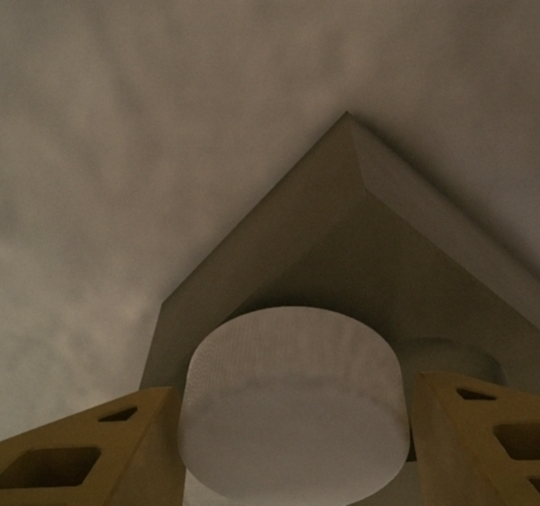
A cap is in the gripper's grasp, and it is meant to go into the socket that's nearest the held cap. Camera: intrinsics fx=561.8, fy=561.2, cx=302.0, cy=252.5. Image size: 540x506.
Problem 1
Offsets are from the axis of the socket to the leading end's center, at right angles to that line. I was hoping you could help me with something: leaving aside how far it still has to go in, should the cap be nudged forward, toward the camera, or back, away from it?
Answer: back

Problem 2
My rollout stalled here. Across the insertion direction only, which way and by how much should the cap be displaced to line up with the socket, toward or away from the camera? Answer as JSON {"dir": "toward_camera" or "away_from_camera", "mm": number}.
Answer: {"dir": "away_from_camera", "mm": 17}

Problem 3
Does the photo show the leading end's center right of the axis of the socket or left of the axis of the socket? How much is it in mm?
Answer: Left, 21 mm

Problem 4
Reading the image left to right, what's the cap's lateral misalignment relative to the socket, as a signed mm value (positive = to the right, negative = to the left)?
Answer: -21 mm

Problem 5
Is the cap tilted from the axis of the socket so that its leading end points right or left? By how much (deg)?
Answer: Right, 2°

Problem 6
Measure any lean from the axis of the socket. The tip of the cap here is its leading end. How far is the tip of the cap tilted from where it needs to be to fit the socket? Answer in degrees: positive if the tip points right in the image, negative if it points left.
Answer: +2°

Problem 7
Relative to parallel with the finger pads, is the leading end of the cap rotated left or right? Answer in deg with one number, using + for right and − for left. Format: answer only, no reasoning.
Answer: 2

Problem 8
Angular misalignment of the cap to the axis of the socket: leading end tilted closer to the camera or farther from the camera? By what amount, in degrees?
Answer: Closer, 1°

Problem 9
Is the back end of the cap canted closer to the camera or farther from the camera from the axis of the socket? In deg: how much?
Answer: Farther, 1°

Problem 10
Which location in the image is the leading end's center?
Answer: (294, 383)

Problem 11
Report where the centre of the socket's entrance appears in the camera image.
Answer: (413, 405)

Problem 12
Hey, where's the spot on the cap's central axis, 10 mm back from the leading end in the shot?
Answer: (293, 434)

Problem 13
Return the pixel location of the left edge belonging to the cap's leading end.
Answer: (192, 393)

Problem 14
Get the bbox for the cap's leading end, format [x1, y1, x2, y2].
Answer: [188, 306, 401, 446]

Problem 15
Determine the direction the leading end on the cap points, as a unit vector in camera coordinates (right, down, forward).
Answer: [0.00, -0.60, 0.80]

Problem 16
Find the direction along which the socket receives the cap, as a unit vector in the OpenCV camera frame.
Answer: [-0.03, -0.58, 0.81]

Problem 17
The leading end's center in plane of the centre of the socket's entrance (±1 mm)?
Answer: No

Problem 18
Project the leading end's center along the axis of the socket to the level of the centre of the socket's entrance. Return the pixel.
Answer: (294, 358)
